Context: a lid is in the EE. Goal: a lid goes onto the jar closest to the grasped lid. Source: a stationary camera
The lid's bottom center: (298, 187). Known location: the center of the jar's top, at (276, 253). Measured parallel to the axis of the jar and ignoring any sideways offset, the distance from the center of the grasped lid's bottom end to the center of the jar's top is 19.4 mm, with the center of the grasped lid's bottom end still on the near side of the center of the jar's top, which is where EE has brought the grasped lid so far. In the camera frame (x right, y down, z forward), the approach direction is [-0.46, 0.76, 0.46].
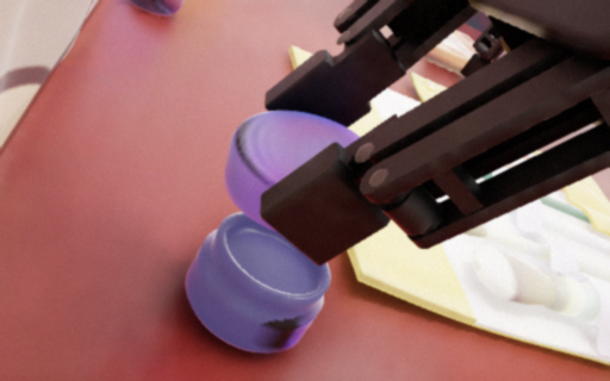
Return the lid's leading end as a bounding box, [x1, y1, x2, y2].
[223, 143, 370, 239]
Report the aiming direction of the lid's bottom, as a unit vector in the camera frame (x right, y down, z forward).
[-0.24, 0.77, 0.59]
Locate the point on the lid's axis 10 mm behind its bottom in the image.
(308, 153)
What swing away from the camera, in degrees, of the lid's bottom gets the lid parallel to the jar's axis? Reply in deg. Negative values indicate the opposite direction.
-10
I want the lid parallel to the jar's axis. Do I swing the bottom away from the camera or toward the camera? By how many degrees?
toward, 10°
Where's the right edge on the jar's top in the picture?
(330, 285)
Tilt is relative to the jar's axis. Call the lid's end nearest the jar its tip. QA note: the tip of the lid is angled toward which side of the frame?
Right
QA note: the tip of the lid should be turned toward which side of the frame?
Left
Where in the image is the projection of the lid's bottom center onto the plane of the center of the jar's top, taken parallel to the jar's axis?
(262, 247)
